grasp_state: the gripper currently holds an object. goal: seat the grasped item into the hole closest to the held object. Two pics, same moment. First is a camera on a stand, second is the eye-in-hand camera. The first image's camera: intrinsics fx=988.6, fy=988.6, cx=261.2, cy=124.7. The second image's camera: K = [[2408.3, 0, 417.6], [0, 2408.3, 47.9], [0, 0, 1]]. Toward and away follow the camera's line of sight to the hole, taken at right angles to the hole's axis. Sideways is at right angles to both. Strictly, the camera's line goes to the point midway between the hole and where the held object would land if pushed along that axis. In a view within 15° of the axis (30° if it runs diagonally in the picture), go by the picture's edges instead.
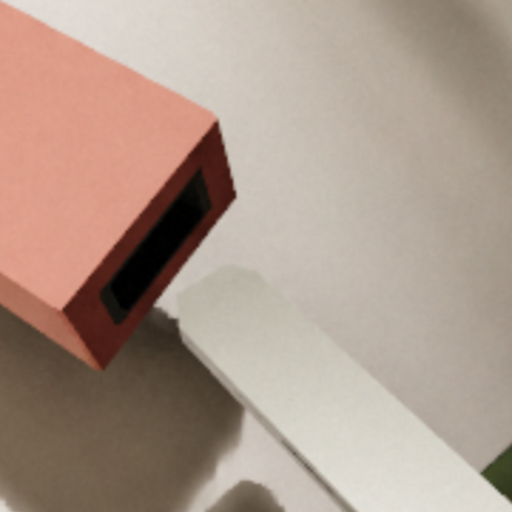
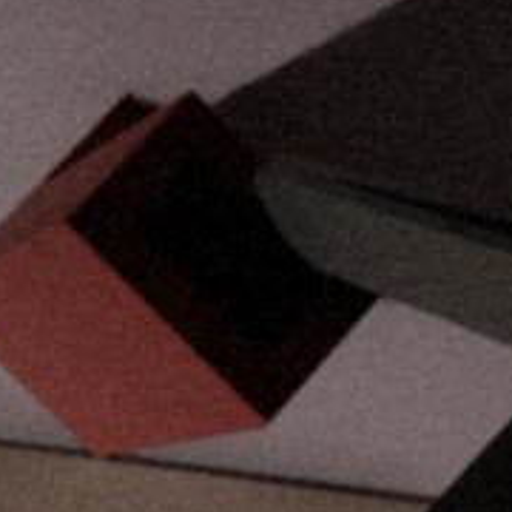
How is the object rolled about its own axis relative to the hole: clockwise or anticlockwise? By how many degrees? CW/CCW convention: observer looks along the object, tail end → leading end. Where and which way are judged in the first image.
Clockwise, 9°
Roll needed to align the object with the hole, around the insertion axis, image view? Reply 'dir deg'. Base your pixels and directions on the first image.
ccw 9
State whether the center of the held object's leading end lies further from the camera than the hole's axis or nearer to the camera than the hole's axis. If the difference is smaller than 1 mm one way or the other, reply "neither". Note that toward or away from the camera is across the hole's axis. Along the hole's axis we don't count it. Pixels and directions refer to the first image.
Further
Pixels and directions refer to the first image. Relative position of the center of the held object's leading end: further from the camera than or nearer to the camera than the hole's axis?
Further
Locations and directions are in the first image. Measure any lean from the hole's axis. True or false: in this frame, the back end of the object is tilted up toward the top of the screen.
False
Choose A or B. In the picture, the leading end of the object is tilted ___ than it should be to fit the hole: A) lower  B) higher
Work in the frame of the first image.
B
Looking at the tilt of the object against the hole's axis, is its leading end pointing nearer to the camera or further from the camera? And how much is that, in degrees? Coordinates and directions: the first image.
Further, 12°
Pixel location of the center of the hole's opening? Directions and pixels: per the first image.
[158, 247]
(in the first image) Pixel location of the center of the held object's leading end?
[200, 285]
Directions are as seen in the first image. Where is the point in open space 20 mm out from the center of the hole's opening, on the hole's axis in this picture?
[369, 376]
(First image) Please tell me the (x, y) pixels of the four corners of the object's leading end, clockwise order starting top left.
[166, 300], [229, 256], [232, 271], [170, 315]
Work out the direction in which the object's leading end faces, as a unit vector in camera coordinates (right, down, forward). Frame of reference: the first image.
[-0.64, -0.51, 0.58]
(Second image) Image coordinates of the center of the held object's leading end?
[282, 205]
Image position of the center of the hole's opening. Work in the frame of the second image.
[231, 256]
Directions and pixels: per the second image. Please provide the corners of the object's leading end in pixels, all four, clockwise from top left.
[245, 174], [271, 156], [318, 235], [293, 253]
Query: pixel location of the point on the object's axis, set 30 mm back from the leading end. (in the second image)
[487, 274]
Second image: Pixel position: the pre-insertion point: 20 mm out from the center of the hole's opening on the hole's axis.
[329, 216]
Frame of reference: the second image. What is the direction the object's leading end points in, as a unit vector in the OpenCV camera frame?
[-0.44, -0.07, 0.90]
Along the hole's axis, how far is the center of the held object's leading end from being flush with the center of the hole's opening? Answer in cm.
0.33 cm
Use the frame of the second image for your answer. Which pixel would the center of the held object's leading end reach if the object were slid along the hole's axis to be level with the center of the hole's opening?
[267, 212]
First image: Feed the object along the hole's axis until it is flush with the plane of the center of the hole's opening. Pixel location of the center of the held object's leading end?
[169, 266]
